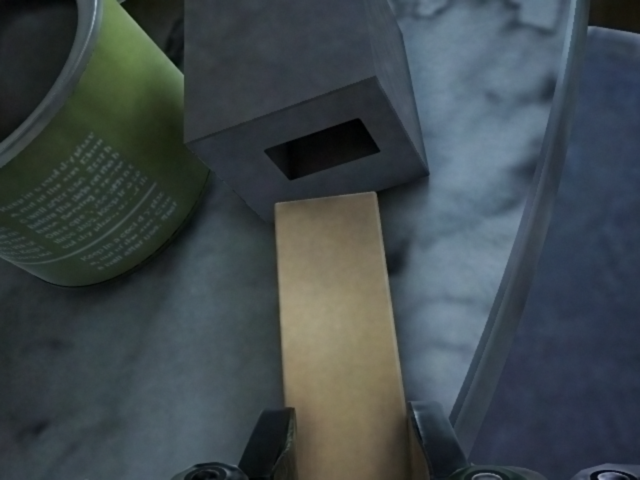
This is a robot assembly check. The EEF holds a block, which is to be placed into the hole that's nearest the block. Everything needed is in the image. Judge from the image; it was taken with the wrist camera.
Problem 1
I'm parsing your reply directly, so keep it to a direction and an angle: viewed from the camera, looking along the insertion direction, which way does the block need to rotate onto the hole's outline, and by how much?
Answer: counterclockwise 18°
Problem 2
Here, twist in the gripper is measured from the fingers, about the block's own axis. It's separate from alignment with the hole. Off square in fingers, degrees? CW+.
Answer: -2°
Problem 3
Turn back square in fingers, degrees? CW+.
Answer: +2°
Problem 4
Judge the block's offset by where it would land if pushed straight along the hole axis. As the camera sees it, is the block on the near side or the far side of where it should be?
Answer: the far side
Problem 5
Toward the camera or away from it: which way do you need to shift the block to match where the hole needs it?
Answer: Toward
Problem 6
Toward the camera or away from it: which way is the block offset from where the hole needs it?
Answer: Away
